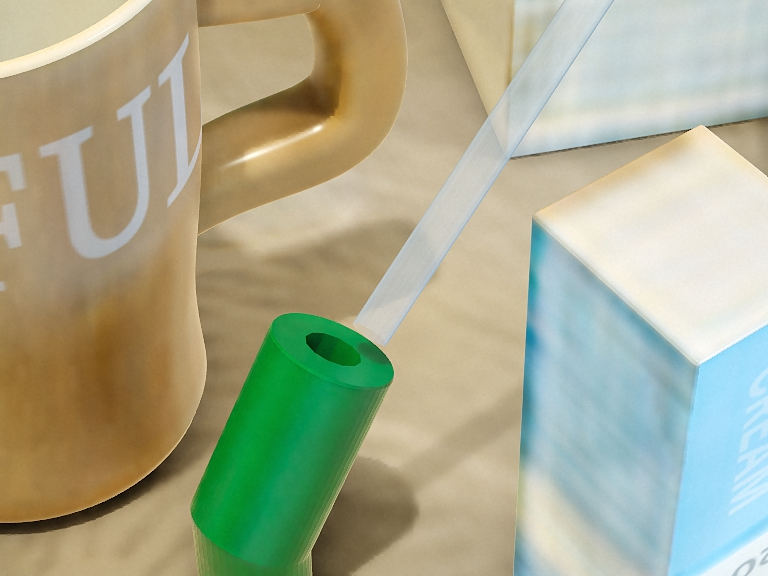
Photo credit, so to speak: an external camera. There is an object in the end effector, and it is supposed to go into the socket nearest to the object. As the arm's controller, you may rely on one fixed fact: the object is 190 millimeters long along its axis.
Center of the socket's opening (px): [333, 349]
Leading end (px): [369, 334]
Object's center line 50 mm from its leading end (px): [509, 121]
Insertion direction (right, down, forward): [-0.39, 0.84, 0.37]
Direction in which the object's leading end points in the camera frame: [-0.54, 0.82, 0.19]
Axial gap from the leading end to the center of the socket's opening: 4.8 mm
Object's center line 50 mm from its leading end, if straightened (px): [474, 112]
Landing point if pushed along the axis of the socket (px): [360, 354]
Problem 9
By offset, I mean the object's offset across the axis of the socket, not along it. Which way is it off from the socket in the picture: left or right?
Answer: Right
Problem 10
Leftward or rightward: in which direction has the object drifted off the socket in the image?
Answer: Rightward
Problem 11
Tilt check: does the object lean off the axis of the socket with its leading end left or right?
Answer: Left
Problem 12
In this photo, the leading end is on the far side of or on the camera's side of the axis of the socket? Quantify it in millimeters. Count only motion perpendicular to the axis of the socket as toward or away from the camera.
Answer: Far side, 3.2 mm
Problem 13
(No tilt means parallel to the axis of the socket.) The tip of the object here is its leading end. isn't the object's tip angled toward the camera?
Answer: yes
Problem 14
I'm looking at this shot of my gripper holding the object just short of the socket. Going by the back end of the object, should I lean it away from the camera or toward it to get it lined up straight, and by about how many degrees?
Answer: Toward the camera, 11°
